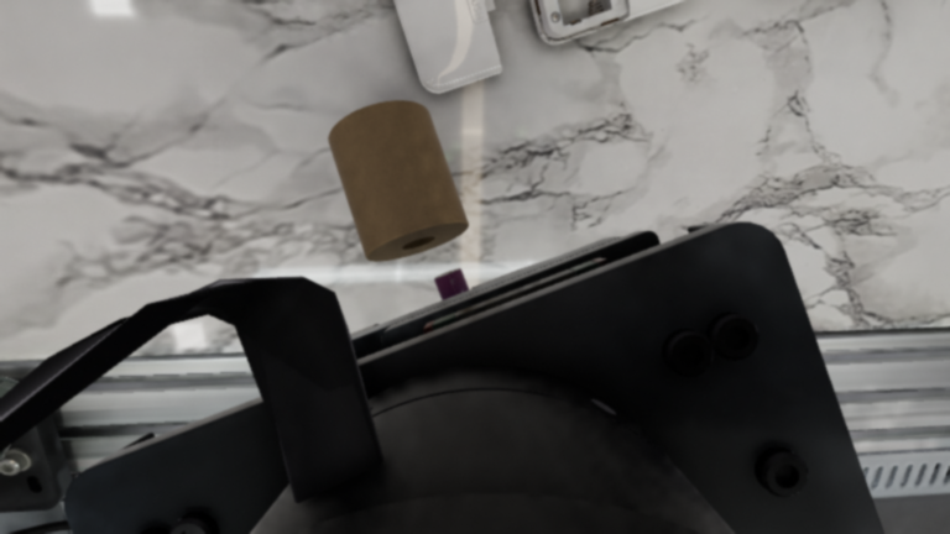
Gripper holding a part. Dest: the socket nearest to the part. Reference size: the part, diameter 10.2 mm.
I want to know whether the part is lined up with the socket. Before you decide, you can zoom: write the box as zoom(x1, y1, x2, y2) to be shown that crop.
zoom(370, 200, 500, 330)
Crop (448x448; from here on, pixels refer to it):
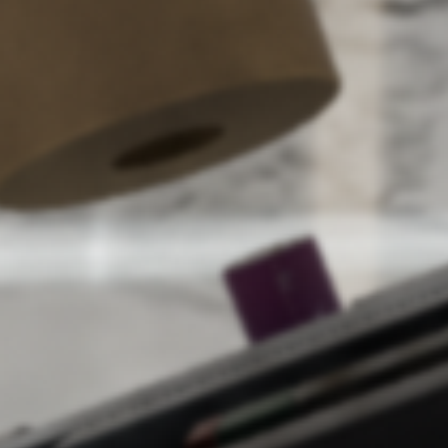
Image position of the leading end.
(265, 248)
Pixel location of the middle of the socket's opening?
(168, 147)
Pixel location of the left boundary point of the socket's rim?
(112, 166)
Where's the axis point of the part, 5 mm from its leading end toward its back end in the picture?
(283, 294)
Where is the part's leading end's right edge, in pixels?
(312, 229)
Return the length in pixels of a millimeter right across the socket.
9.8
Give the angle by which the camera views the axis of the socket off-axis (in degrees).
78.2 deg
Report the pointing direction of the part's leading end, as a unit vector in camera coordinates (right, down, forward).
[-0.36, -0.93, -0.08]
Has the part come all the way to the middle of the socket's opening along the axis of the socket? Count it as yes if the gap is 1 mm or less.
no
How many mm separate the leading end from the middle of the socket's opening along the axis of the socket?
13.3 mm
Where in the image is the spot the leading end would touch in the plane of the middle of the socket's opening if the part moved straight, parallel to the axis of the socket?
(223, 125)
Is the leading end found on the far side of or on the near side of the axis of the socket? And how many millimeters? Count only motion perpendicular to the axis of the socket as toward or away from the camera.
near side, 1.9 mm
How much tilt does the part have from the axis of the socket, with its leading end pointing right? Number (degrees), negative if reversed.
-2.9
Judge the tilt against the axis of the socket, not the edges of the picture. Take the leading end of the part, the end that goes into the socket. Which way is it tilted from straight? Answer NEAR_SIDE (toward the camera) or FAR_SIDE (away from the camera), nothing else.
NEAR_SIDE
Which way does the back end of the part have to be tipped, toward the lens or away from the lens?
Toward the lens
